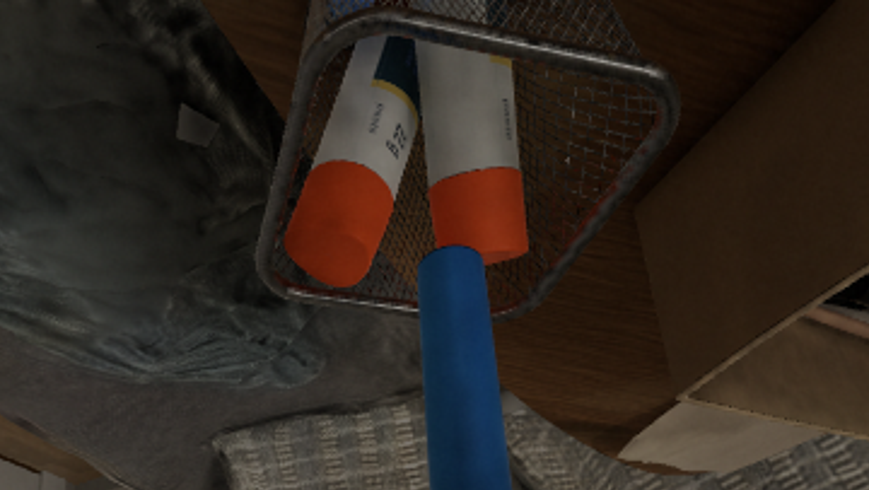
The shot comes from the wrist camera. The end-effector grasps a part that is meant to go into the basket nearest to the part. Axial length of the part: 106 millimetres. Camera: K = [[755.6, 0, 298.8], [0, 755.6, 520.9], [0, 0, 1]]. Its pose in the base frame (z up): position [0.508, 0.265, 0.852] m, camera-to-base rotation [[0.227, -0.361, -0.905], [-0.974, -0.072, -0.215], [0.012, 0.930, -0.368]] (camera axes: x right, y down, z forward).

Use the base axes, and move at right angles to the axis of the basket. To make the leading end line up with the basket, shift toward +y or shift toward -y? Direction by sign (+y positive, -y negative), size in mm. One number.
-4
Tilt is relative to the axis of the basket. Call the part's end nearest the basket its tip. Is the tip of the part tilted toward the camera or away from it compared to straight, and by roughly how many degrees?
Away from the camera, 2°
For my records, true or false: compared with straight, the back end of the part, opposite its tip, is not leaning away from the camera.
True
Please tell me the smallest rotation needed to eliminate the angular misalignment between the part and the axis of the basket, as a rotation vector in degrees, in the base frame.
[1, -1, 0]
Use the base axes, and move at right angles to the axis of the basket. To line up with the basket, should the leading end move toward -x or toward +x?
-x
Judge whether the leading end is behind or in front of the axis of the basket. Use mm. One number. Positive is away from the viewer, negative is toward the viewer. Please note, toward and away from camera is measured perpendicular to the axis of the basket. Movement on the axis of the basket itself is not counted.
-9
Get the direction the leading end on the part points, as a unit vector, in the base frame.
[-0.02, -0.02, -1.00]
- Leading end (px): (449, 268)
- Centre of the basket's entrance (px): (443, 207)
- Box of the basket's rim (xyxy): [262, 23, 689, 322]
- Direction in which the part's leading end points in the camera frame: [0.00, -0.92, 0.39]
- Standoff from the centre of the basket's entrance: 29 mm
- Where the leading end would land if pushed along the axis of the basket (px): (441, 184)
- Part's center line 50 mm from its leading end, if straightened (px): (468, 440)
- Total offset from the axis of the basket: 9 mm
